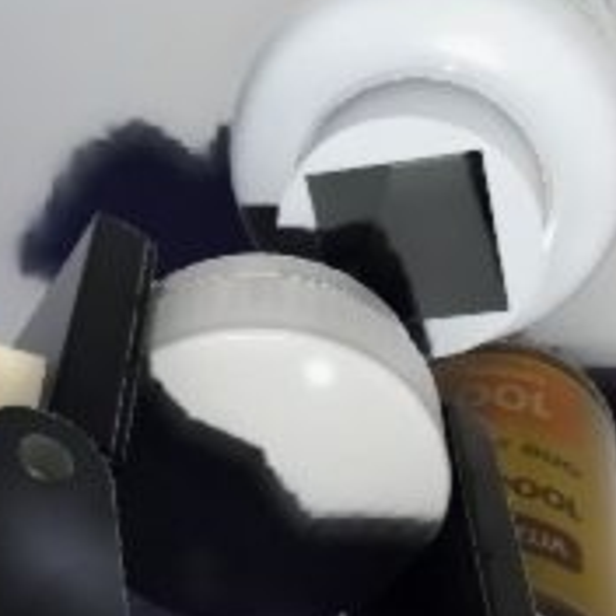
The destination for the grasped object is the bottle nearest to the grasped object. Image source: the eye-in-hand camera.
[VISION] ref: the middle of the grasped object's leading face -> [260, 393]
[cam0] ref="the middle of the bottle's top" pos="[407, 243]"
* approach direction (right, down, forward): [0.20, -0.43, 0.88]
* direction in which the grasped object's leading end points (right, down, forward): [0.00, -0.50, 0.87]
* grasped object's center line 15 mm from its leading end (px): [257, 481]
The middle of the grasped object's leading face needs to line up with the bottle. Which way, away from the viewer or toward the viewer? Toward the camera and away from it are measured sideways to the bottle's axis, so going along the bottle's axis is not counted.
toward
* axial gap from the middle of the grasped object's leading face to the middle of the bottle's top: 17.7 mm
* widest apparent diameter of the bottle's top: 270 px
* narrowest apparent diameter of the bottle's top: 240 px
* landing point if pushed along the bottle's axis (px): [290, 317]
